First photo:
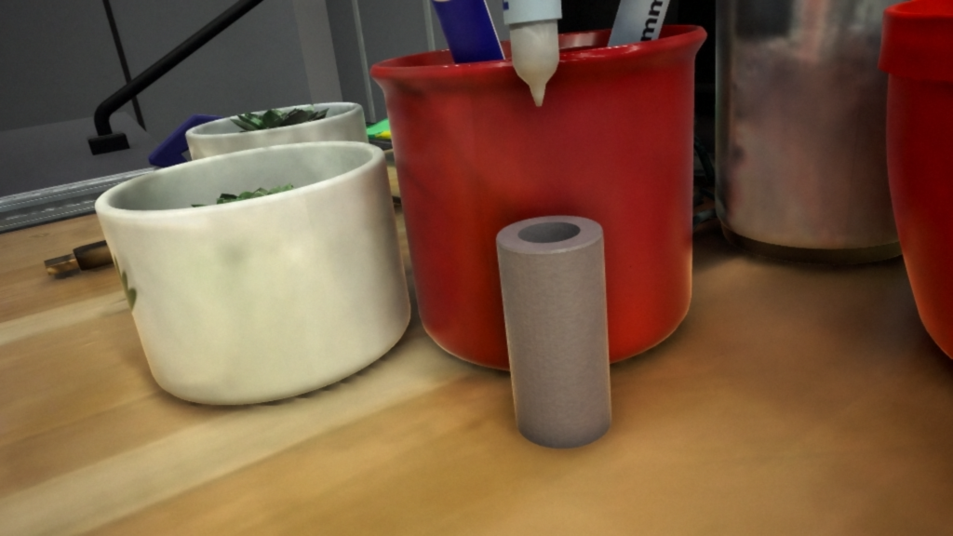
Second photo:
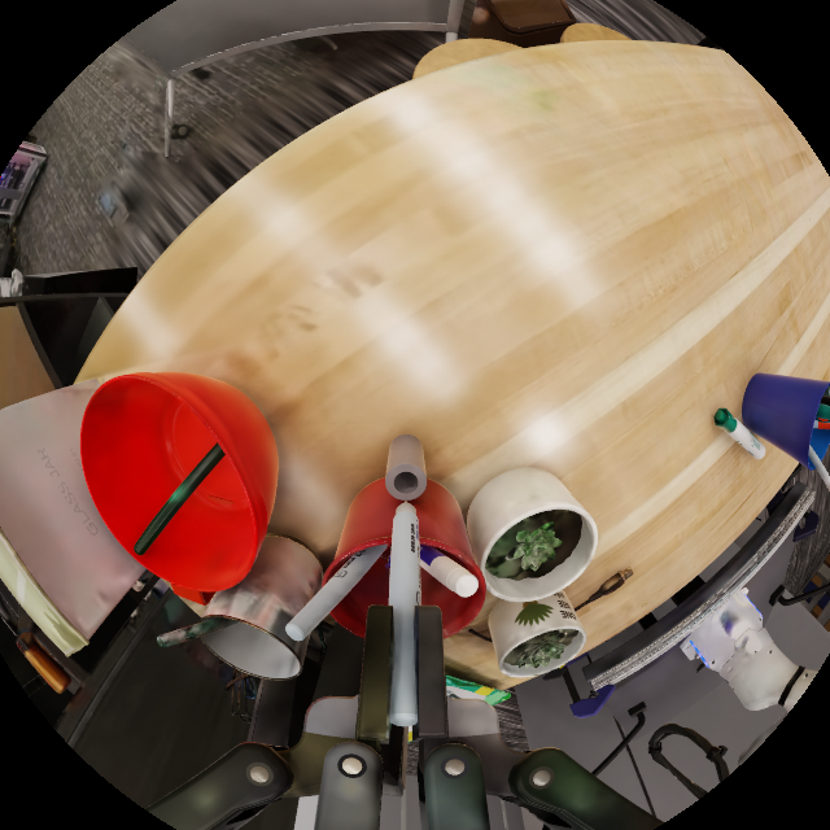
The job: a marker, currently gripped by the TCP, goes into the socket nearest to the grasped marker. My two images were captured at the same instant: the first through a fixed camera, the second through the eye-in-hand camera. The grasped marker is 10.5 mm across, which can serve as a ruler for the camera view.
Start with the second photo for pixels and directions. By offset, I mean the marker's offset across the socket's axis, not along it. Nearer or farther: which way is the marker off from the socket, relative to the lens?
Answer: Nearer
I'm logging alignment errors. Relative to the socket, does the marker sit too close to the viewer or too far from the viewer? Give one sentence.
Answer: It sits too close to the viewer.
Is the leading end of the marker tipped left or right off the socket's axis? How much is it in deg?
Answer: 0.3° right
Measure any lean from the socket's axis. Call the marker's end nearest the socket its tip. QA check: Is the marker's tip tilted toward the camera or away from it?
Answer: The tip is tilted 2.3° toward the camera.
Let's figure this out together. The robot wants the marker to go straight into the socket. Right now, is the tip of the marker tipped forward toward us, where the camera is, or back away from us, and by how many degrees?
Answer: Forward toward us, 2.3 degrees.
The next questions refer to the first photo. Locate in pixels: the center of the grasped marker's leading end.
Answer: [539, 106]
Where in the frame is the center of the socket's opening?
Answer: [548, 232]
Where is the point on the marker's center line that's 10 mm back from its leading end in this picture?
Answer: [535, 50]
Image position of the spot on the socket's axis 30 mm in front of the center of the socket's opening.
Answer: [537, 85]
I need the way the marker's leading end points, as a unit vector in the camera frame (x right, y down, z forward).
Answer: [0.11, 0.94, 0.33]
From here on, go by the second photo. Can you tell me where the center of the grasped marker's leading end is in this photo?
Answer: [406, 501]
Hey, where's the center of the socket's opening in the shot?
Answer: [406, 482]
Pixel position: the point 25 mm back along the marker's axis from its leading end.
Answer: [405, 536]
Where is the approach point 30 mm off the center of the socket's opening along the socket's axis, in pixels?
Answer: [405, 513]
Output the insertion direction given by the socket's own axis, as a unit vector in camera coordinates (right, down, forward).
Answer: [-0.02, -0.27, 0.96]
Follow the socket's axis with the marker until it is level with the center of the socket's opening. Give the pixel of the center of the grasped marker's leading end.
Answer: [406, 475]
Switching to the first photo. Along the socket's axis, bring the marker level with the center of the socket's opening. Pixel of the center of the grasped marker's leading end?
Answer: [549, 238]
